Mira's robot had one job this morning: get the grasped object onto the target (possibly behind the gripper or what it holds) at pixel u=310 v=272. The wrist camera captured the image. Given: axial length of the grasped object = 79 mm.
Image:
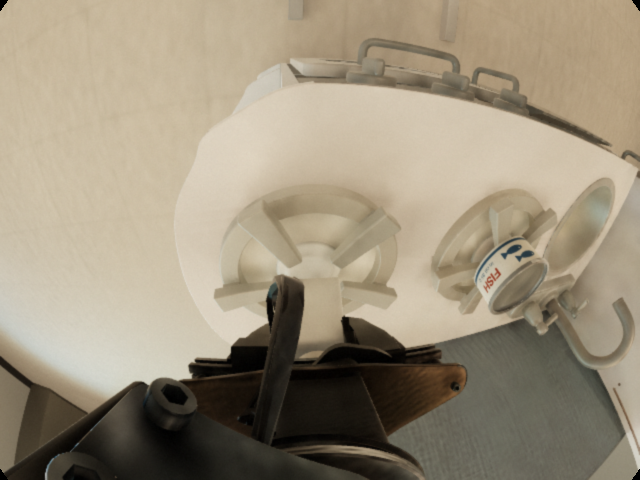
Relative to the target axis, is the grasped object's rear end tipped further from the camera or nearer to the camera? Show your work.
If it were straight, the grasped object would be seen about 53° from end-on
It's seen about 31° from end-on
Its rear end leans 53 - 31 = 22° nearer to the camera, so its leading end points further from the camera
Answer: nearer
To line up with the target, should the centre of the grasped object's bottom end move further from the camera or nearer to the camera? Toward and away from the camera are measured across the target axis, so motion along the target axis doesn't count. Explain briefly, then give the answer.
Leading end at (312, 302), target at (310, 272)
Gap along the axis ≈ 23.5 mm
Pushed straight on, it lands at (308, 276)
Its miss has a component of 3.8 px further from the camera
Scale that way ≈ 0.95 px/mm
Offset = 3.8 / 0.95 = 4.0 mm
Answer: nearer
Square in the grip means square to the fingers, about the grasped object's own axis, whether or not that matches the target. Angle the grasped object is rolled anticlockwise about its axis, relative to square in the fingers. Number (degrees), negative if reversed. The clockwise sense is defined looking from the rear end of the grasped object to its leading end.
-2
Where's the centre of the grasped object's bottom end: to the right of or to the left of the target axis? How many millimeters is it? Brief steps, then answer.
Leading end at (312, 302), target at (310, 272)
Gap along the axis ≈ 23.5 mm
Pushed straight on, it lands at (308, 276)
Its miss has a component of 2.7 px to the left
Scale that way ≈ 1.39 px/mm
Offset = 2.7 / 1.39 = 1.9 mm
Answer: 1.9 mm left
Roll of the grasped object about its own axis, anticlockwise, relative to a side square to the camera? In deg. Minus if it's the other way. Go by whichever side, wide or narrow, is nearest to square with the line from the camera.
-2
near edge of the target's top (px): (308, 254)
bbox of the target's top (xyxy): [286, 254, 334, 288]
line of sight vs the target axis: 47 degrees
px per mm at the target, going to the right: 1.4
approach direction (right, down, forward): [-0.13, -0.63, 0.76]
